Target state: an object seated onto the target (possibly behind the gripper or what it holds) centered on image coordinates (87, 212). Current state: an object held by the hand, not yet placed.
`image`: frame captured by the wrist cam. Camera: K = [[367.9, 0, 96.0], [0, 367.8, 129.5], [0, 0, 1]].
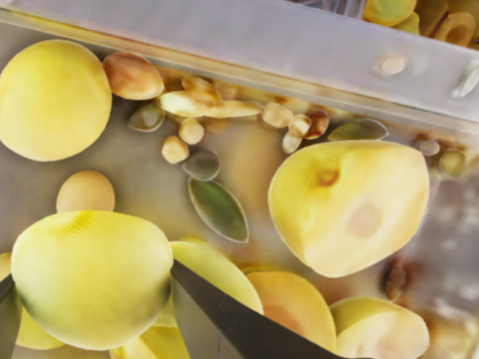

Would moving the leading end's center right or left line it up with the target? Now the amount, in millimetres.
Right, 2.4 mm

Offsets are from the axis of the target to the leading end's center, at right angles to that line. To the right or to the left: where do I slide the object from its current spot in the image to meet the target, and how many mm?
To the right, 2.4 mm

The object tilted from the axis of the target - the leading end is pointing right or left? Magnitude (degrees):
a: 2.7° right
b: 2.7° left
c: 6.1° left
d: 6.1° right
d

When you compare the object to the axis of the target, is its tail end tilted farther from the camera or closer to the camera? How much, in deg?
Farther, 18.8°

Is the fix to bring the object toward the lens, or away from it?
Toward the lens, 6.6 mm.
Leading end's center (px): [91, 261]
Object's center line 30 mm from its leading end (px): [94, 334]
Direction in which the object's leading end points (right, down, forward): [-0.05, -0.50, 0.86]
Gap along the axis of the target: 32.8 mm
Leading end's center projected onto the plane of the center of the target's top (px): [85, 226]
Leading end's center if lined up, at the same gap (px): [94, 245]
